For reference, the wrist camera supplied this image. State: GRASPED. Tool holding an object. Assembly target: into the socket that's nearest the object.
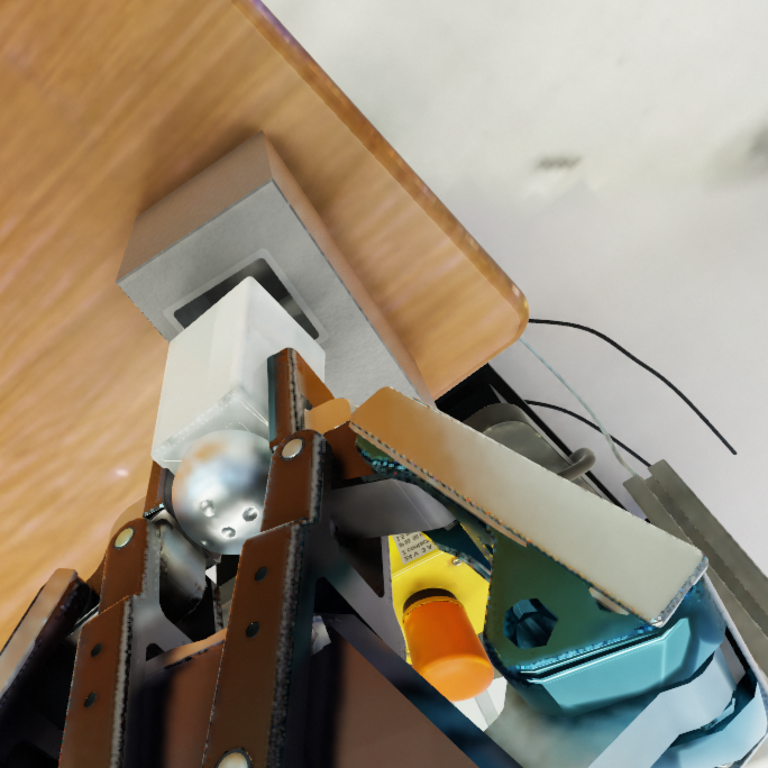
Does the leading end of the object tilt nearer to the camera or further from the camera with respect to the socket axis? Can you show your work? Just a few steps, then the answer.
Leading end at [246, 347]
50 mm back along its center line: [236, 444]
If it were straight, that would be at [253, 457]
The difference has a component of 12.8 px nearer to the camera
At about 3.19 px/mm, that's 12.8 / 3.19 = 4.0 mm
Its rear end leans asin(4.0 / 50) = 5° that way, so its leading end points further from the camera
So: Further

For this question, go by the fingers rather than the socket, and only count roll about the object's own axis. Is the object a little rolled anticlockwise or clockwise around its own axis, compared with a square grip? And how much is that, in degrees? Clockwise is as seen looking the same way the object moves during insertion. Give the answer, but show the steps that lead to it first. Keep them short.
Across its leading end, its midline runs from [207, 308] to [284, 384]
Square in the fingers, that would run from [213, 304] to [278, 387]
So it's rolled about 7° anticlockwise
So: Anticlockwise, 7°

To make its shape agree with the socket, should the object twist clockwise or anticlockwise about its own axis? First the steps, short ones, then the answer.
Across its leading end, its midline runs from [207, 308] to [284, 384]
Matched to the socket, that would run from [214, 303] to [277, 388]
So it's rolled about 9° anticlockwise
So: Clockwise

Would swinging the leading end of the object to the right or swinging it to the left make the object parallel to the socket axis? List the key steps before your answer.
Leading end at [246, 347]
50 mm back along its center line: [236, 444]
If it were straight, that would be at [253, 457]
The difference has a component of 15.9 px to the left
At about 4.15 px/mm, that's 15.9 / 4.15 = 3.8 mm
Its rear end leans asin(3.8 / 50) = 4° that way, so its leading end points to the right
So: Left

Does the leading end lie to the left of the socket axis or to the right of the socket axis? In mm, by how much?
Left, 0.5 mm

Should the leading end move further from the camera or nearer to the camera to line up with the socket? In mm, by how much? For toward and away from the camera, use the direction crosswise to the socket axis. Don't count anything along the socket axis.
Further, 0.6 mm

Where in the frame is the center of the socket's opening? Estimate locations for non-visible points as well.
[247, 324]

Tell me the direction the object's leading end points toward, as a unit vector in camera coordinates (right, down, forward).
[0.07, -0.43, 0.90]

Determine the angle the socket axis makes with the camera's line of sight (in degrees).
30°

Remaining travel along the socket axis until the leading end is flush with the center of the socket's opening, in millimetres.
14.7 mm

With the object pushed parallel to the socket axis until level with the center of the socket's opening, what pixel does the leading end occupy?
[245, 323]
